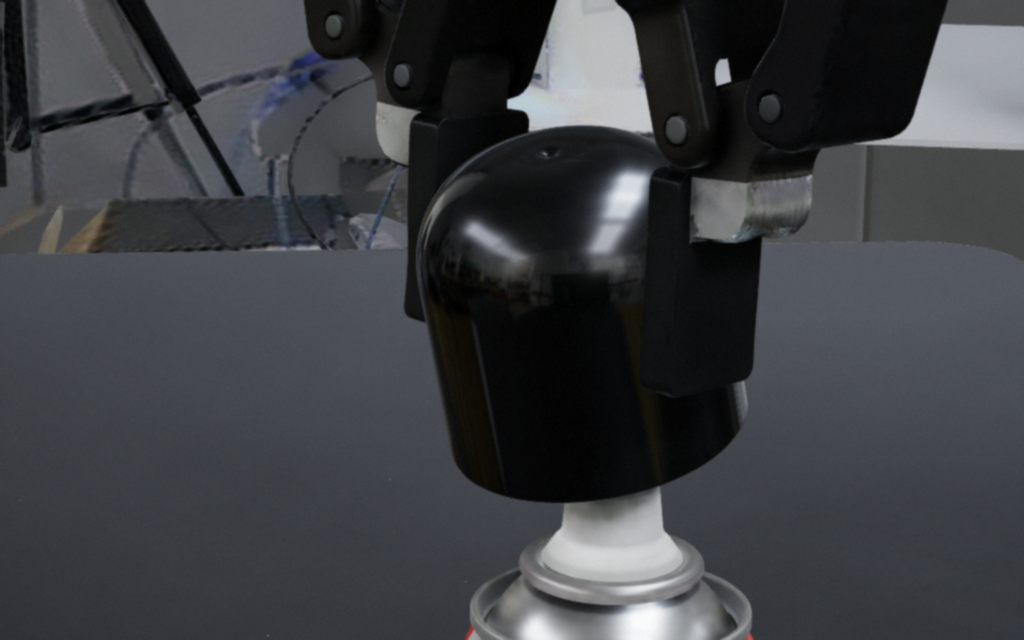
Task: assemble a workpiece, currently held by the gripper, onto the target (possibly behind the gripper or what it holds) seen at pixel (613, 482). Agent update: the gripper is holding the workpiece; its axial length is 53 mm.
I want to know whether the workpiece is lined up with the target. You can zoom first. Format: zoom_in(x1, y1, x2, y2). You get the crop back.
zoom_in(370, 90, 900, 620)
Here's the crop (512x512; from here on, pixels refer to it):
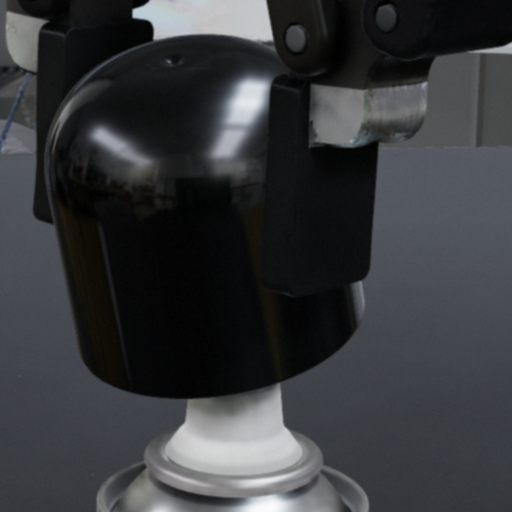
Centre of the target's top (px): (235, 379)
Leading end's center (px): (220, 323)
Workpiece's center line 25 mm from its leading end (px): (198, 201)
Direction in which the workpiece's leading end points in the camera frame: [0.17, 0.88, 0.44]
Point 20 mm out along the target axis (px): (237, 273)
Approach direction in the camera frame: [-0.01, 0.96, 0.27]
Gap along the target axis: 9.5 mm
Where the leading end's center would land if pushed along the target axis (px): (219, 372)
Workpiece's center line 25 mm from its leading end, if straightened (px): (223, 190)

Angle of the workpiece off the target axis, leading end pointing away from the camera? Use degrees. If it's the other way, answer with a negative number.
11

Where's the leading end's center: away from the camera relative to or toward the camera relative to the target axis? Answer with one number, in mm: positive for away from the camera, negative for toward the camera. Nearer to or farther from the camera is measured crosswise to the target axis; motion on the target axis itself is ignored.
3.2

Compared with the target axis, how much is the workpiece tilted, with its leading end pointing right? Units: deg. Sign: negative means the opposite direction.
10

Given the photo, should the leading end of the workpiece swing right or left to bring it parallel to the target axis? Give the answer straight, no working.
Left
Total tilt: 15°
